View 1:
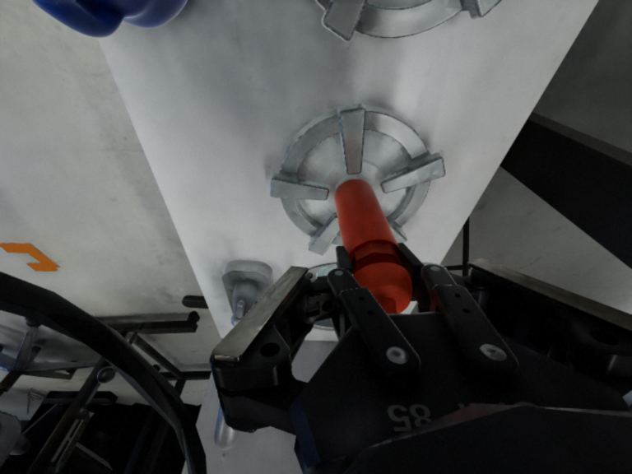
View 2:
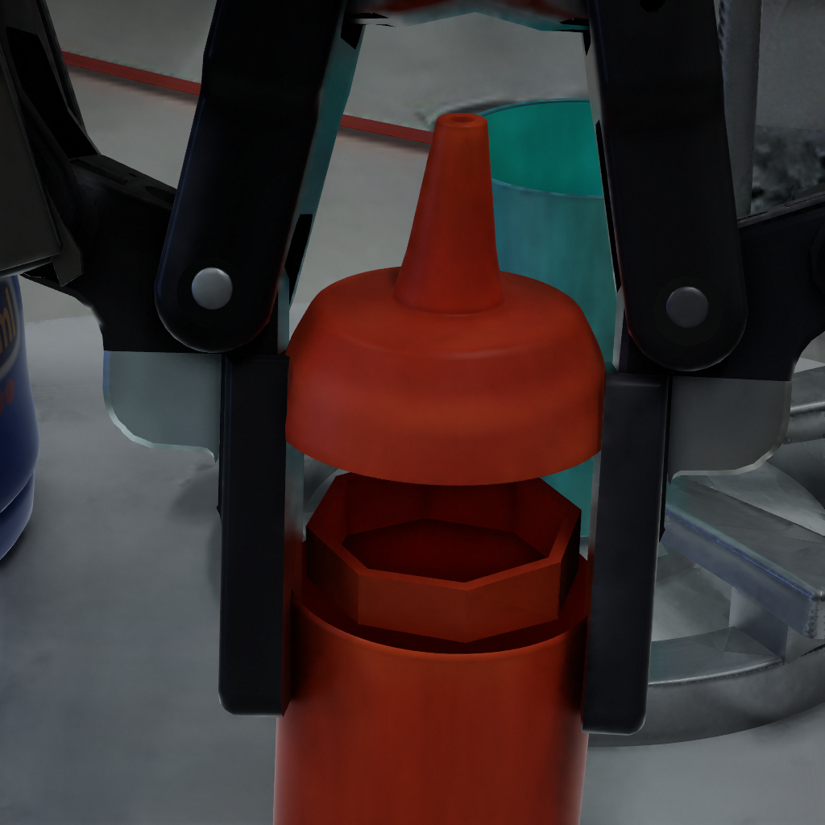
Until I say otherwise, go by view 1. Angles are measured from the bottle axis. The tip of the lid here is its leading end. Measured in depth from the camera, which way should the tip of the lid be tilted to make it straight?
Toward the camera
